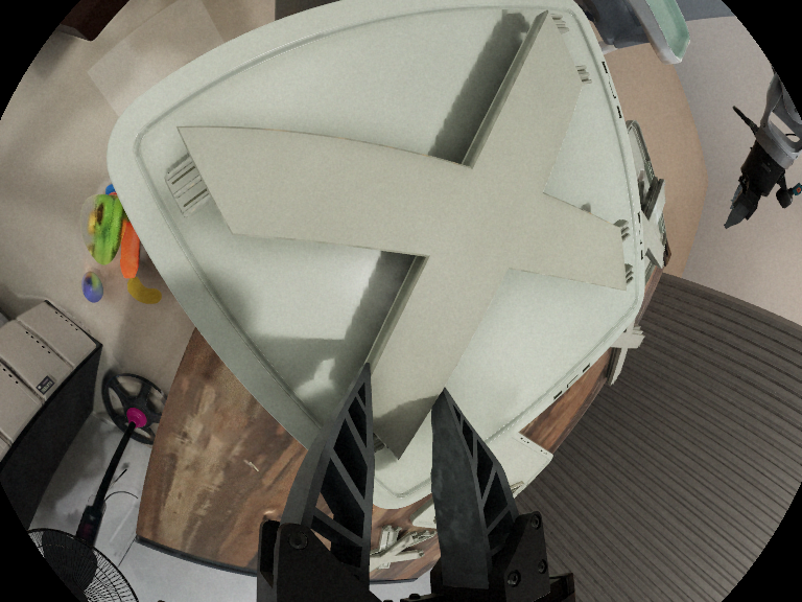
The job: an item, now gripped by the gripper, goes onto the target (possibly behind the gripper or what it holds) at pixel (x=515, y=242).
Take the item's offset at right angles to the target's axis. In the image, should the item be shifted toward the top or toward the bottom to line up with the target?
Toward the bottom

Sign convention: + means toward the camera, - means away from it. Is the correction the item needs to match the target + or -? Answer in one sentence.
The correction is -.

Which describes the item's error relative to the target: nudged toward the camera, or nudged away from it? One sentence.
It's nudged toward the camera.

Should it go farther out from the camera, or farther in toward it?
Farther out from the camera, 28.2 mm.

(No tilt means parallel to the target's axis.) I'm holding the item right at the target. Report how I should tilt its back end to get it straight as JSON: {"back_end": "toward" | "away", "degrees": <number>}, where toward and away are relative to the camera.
{"back_end": "away", "degrees": 3}

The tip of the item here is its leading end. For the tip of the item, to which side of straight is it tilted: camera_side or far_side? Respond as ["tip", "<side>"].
["tip", "far_side"]

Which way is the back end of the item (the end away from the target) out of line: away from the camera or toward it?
Toward it
